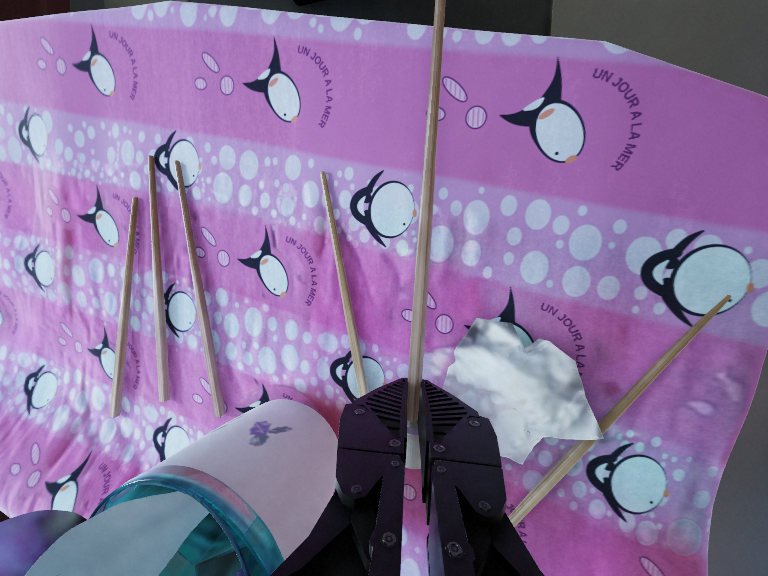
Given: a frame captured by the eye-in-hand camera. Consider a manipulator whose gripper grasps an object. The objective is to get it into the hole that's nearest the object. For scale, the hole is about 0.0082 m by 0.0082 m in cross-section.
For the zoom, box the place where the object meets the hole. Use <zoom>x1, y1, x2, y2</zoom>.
<zoom>370, 360, 470, 460</zoom>
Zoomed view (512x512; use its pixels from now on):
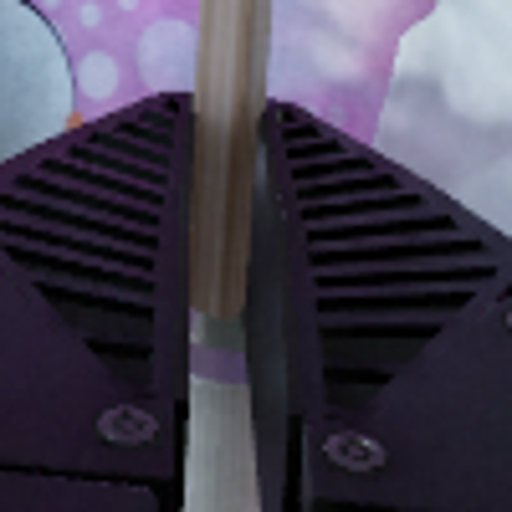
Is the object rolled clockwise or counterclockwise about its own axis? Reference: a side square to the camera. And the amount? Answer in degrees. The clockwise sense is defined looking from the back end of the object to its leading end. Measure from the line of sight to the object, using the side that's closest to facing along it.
Unclear from this view: somewhere between 44° clockwise and 10° clockwise. I'd look again from closer, or from another side.
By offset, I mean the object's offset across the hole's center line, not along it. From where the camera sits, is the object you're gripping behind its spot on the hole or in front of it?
In front
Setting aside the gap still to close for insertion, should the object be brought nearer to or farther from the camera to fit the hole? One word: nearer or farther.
farther
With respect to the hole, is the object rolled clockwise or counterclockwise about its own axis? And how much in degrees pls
Can't tell exactly from this view: somewhere between 33° clockwise and 1° counterclockwise. I'd look again from closer, or from another side.
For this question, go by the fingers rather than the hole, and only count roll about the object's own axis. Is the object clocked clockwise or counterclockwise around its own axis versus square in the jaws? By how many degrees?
Hard to tell from this view: somewhere between 29° clockwise and 6° counterclockwise. I'd look again from closer, or from another side.
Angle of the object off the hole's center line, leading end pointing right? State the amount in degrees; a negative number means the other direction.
-1
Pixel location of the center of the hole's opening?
(227, 329)
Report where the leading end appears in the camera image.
(215, 313)
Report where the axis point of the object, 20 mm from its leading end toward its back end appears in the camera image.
(226, 157)
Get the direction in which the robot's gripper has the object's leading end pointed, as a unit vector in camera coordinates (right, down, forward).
[-0.05, 0.99, 0.15]
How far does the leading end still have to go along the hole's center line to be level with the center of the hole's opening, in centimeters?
0.3 cm
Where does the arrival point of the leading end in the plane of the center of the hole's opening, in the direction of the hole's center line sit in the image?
(214, 336)
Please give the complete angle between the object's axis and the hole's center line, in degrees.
1
